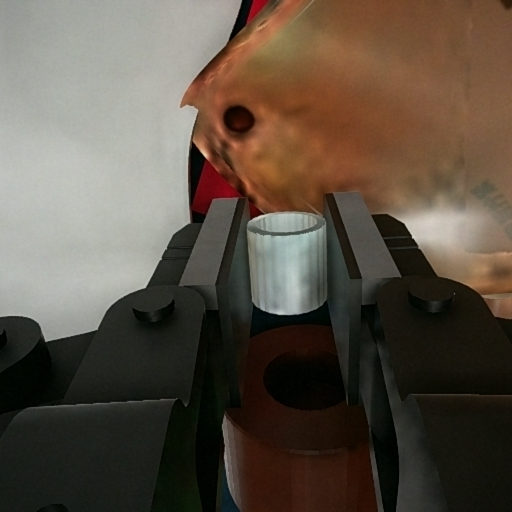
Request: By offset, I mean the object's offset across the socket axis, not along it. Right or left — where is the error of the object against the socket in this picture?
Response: Left
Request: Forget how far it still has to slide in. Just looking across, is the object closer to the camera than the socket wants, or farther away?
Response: farther away
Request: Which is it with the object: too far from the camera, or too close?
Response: Too far from the camera, 1.8 mm.
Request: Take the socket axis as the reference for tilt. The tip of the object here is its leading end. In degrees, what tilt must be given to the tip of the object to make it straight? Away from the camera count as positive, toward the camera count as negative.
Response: +5°
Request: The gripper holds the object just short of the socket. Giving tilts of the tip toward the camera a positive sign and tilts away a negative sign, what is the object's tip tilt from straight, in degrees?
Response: +5°
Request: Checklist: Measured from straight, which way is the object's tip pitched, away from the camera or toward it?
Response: The tip is pitched 5° toward the camera.
